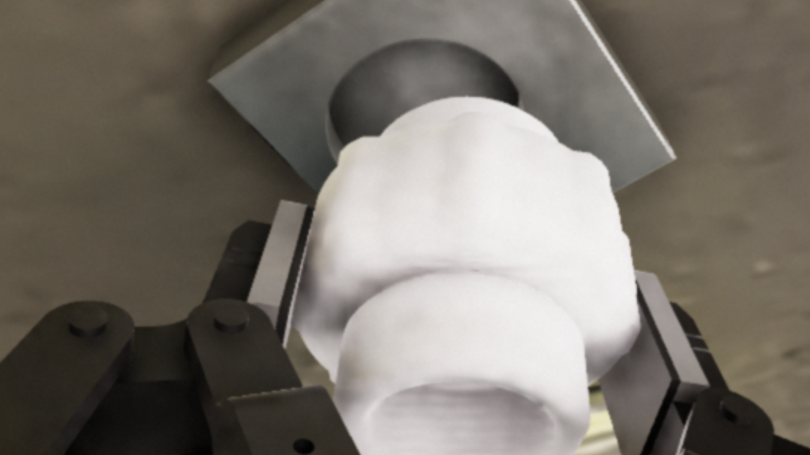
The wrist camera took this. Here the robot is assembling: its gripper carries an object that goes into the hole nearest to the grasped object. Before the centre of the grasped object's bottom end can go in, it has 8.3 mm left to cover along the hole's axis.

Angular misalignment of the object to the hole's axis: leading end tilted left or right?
Right
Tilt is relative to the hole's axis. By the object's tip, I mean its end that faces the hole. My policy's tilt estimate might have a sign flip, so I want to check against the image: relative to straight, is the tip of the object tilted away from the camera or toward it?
The tip is tilted toward the camera.
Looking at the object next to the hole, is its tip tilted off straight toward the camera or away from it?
Its tip is tilted off toward the camera.
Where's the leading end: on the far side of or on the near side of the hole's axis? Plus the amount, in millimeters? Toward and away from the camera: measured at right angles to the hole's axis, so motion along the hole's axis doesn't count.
5.5 mm to the far side
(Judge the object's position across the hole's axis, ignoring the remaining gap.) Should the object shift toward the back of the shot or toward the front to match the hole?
Toward the front
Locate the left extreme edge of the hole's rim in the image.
[326, 137]
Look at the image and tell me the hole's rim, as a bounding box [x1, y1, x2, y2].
[325, 38, 524, 207]
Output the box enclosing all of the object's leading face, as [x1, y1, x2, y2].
[375, 93, 560, 228]
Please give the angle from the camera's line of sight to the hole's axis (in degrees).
32.1
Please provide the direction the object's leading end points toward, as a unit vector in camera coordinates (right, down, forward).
[0.04, -0.67, 0.74]
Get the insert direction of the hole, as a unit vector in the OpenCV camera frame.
[-0.05, -0.55, 0.84]
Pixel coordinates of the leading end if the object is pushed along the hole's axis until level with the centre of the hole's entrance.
[465, 145]
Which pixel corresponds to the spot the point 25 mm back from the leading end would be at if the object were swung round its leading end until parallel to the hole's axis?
[477, 237]
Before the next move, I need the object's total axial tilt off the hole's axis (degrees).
10.1
